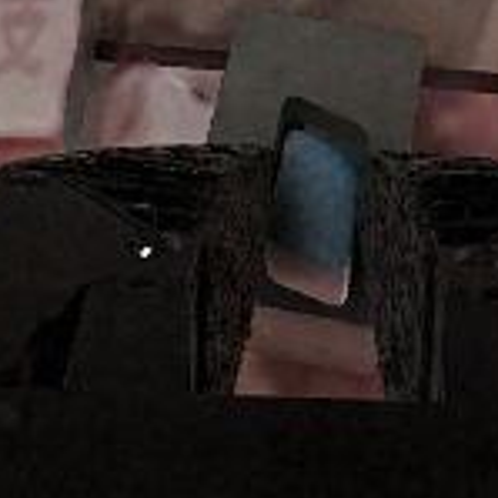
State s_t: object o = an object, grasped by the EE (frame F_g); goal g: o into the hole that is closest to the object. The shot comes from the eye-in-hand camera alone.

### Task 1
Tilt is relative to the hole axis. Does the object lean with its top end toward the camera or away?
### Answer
away
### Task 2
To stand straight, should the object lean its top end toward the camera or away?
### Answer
toward
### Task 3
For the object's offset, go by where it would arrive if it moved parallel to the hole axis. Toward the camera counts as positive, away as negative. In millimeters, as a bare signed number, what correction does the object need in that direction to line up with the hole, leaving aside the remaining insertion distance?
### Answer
-14.1
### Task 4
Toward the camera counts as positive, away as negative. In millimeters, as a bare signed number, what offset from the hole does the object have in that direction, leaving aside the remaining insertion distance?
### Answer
14.1
